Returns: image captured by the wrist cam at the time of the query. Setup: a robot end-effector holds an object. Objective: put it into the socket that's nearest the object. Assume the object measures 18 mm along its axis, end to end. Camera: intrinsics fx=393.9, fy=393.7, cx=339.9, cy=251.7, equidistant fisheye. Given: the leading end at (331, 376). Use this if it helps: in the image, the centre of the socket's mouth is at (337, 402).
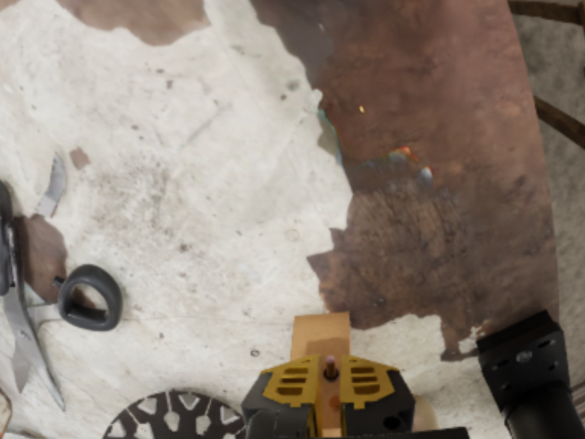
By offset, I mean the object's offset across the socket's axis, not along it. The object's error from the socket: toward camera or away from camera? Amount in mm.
Away from camera, 2.7 mm.

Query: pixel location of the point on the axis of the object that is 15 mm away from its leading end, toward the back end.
(330, 362)

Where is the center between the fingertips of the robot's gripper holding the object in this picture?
(331, 365)

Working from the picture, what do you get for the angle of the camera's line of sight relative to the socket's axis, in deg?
33 degrees

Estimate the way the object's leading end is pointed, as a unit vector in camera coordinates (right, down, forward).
[0.02, 0.69, 0.72]

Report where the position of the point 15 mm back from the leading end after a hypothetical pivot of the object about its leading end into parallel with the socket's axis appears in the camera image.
(327, 358)

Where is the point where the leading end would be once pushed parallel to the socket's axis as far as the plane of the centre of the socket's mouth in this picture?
(336, 398)

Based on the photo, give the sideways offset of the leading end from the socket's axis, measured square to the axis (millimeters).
2.7 mm
